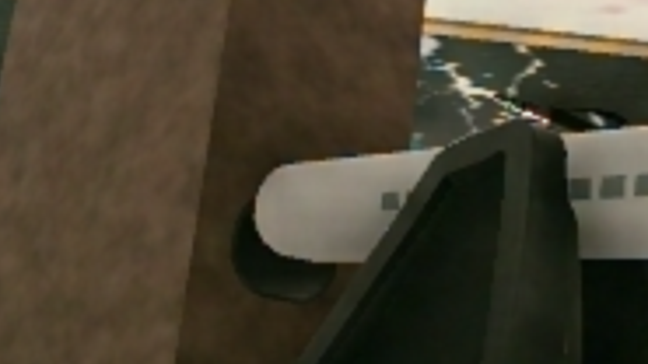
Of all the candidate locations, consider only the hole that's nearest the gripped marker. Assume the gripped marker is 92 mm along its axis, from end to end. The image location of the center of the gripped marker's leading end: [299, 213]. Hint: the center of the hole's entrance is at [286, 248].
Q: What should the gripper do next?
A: Swing the gripped marker's tail end 5° farther from the camera, pivoting on its leading end. Shift the gripped marker 3.8 mm down in the image and 2.5 mm farther from the camera. Then guide it straight in.
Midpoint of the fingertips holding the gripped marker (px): [486, 183]
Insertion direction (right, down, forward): [-0.74, 0.15, 0.65]
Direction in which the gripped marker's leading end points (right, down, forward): [-0.69, 0.12, 0.71]
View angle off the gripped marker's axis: 35°
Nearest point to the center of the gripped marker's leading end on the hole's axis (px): [319, 246]
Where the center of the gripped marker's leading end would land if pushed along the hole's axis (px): [267, 217]
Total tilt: 5°
